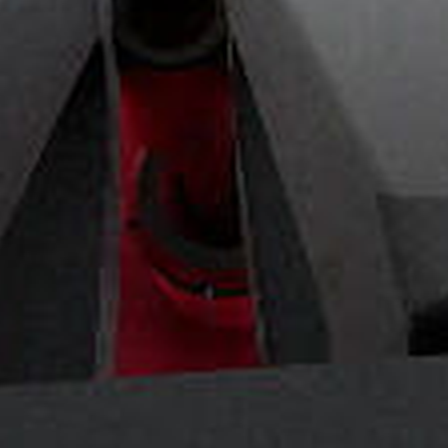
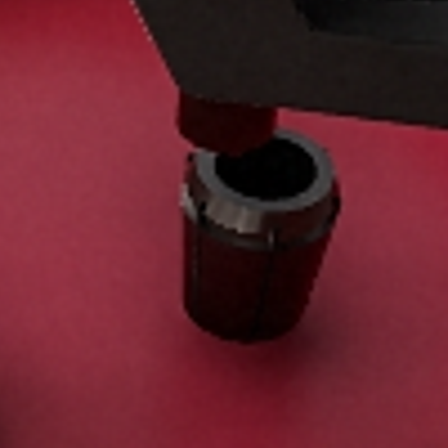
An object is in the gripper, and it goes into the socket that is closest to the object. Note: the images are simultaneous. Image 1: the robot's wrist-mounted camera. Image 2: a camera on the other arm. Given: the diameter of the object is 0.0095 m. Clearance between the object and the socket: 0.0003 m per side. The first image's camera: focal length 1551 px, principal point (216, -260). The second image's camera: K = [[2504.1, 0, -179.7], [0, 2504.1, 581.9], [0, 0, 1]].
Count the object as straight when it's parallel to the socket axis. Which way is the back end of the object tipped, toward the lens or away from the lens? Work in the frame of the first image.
Away from the lens
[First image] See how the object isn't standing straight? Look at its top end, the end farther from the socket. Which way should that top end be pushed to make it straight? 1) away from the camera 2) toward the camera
2
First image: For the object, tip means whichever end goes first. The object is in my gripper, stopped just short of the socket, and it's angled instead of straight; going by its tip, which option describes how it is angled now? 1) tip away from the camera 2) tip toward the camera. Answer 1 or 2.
2
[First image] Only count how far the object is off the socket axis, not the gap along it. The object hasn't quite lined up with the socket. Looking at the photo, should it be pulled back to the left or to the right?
It should be pulled back to the right.
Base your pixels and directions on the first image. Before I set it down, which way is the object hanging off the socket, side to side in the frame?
Left
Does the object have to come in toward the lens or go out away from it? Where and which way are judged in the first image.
in
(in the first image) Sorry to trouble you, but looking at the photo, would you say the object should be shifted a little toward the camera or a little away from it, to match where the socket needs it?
toward
